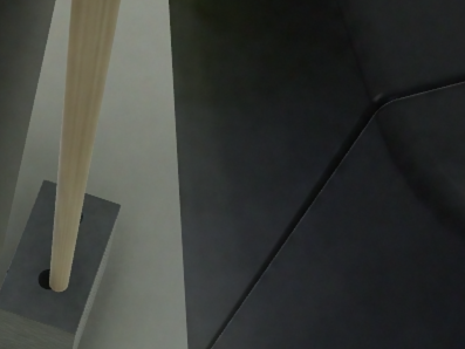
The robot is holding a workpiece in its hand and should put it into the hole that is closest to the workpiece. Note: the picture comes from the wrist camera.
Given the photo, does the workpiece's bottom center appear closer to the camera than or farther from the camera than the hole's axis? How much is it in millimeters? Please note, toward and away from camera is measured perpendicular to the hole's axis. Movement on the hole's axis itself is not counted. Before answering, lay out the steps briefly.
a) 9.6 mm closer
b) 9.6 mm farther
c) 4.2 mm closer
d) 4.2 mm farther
Bottom at (58, 283), hole at (48, 279)
Gap along the axis ≈ 9.1 mm
Pushed straight in, it lands at (57, 294)
Its miss has a component of 14.5 px closer to the camera
Scale that way ≈ 3.46 px/mm
Offset = 14.5 / 3.46 = 4.2 mm
=> c
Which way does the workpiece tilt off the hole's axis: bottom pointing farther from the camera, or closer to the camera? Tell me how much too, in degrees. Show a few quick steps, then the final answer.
If it were straight, the workpiece would be seen about 20° from end-on
It's seen about 15° from end-on
Its tail end leans 20 - 15 = 5° closer to the camera, so its bottom points farther from the camera
=> Farther, 5°
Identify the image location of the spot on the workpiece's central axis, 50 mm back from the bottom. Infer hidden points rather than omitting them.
(66, 223)
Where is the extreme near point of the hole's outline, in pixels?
(47, 289)
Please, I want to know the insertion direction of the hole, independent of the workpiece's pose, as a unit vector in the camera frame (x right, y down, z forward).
[-0.03, 0.39, 0.92]
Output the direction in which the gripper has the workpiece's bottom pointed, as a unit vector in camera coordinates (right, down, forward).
[-0.03, 0.30, 0.95]
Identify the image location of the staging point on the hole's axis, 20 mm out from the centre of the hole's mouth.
(51, 251)
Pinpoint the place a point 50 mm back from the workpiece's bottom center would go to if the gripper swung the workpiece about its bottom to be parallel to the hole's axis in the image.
(68, 201)
